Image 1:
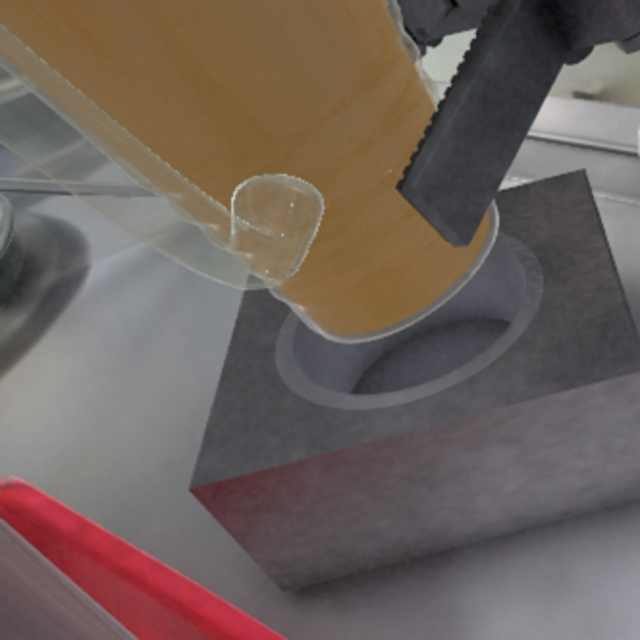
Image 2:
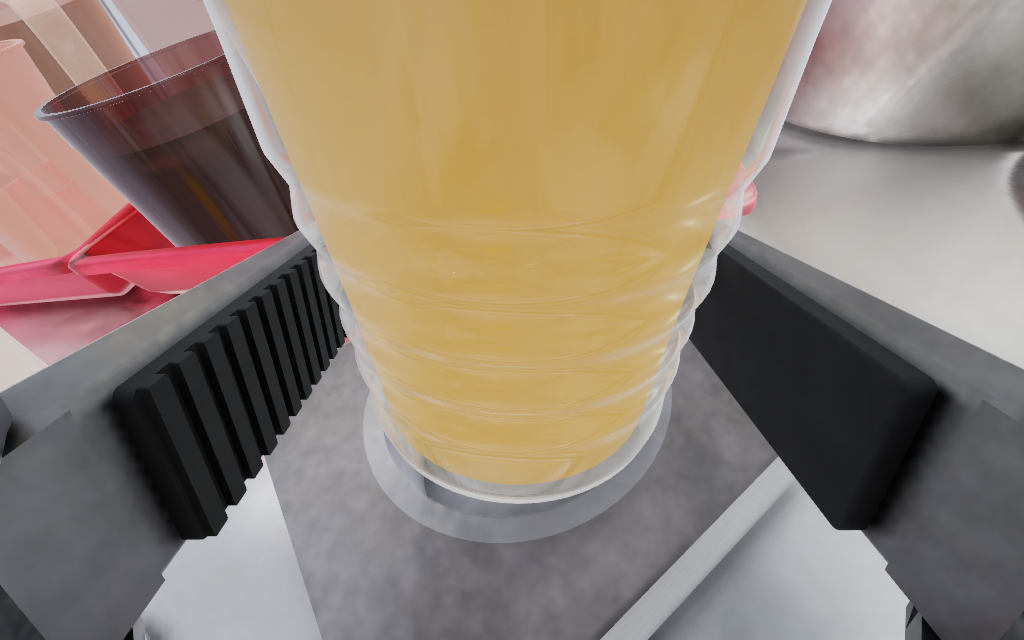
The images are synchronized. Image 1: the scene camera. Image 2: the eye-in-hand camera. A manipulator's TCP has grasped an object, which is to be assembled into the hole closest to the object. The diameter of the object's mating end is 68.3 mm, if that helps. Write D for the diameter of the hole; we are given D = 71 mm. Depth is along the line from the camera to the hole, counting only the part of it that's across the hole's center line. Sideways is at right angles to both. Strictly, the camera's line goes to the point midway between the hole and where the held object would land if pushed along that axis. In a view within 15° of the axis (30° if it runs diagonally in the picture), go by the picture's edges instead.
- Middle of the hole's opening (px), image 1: [409, 307]
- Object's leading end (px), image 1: [406, 265]
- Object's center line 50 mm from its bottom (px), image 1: [293, 120]
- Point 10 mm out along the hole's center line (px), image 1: [397, 280]
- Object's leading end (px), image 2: [517, 385]
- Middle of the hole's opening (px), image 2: [510, 382]
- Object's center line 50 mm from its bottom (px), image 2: [517, 177]
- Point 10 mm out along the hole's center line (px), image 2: [503, 357]
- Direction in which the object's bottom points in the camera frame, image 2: [0.01, 0.81, 0.59]
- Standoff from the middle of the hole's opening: 9 mm
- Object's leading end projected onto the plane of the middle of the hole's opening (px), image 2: [523, 406]
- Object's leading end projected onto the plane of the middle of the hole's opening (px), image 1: [416, 288]

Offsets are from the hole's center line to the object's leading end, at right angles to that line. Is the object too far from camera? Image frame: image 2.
No

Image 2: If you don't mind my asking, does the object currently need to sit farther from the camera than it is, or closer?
farther

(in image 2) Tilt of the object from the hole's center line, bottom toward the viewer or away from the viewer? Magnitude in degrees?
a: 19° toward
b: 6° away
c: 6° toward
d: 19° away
c

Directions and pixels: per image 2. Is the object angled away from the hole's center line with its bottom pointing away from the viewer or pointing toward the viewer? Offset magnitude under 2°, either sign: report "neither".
Toward

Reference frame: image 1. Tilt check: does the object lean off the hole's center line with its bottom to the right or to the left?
Right

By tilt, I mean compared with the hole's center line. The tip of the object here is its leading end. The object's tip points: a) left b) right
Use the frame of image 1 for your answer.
b
